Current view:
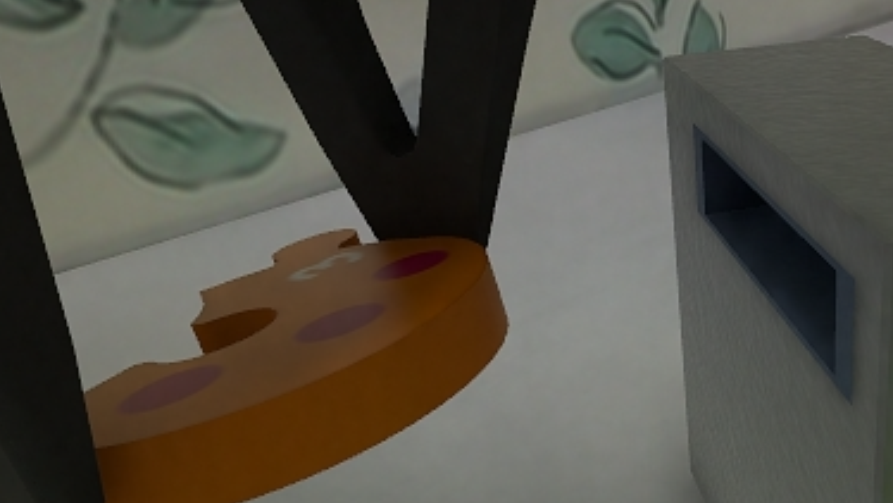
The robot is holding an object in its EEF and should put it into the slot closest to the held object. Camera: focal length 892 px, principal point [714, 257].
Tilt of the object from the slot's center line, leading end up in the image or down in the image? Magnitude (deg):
6 deg up

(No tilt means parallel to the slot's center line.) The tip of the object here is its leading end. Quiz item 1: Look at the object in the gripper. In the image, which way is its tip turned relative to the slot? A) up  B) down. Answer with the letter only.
A
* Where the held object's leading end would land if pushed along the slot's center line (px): [759, 249]
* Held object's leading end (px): [498, 294]

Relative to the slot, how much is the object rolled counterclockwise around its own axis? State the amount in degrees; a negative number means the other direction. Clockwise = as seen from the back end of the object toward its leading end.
8

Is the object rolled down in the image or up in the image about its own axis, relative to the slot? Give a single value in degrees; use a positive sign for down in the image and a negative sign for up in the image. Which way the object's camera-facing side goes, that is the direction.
-8
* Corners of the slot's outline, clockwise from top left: [701, 136], [836, 270], [834, 375], [705, 214]
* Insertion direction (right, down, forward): [0.95, -0.16, 0.25]

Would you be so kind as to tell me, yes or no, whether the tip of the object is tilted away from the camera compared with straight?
No

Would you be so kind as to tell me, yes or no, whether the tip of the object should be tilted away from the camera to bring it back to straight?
Yes
